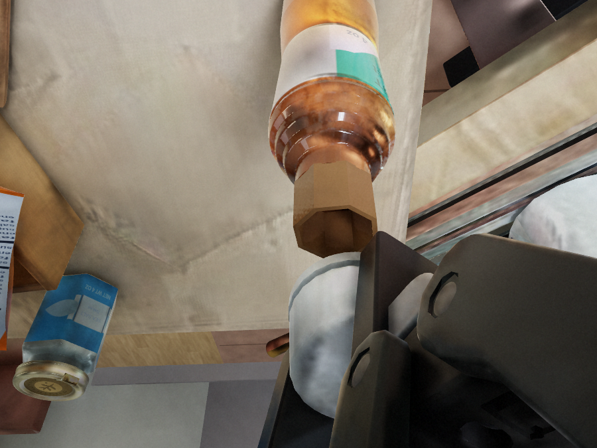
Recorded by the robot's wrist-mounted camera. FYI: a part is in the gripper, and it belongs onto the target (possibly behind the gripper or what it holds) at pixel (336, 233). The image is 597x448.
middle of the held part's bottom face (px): (352, 304)
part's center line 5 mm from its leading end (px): (354, 320)
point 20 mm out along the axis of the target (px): (339, 299)
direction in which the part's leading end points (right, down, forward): [0.00, -0.36, 0.93]
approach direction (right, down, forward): [0.00, -0.66, 0.75]
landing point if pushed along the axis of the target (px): (346, 224)
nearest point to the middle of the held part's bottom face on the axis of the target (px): (340, 313)
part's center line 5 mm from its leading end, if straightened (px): (353, 325)
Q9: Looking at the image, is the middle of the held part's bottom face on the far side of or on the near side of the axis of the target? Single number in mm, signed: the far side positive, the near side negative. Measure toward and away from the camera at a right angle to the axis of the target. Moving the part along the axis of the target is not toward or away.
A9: -4
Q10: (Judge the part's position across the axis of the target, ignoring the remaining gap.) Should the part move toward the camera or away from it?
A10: away
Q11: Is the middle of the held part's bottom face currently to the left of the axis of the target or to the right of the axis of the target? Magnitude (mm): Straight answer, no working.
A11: 3 mm right
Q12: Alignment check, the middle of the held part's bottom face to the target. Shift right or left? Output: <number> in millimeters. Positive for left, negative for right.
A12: 3
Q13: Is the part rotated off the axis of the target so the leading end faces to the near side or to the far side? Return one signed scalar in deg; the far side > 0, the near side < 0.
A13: 20
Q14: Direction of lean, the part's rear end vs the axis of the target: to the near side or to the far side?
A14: near side
